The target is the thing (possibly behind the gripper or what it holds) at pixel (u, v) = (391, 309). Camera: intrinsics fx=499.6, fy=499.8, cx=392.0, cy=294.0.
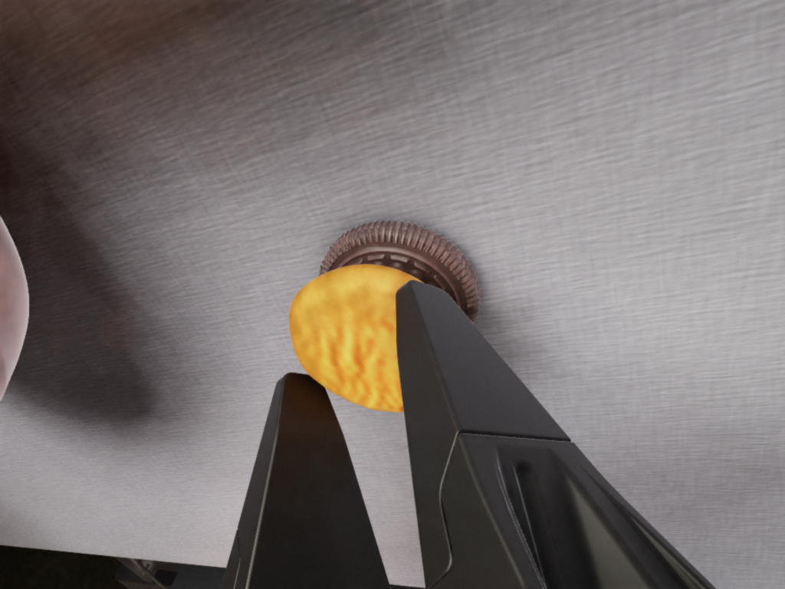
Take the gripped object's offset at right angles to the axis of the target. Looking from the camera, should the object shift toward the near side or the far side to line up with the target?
Far side
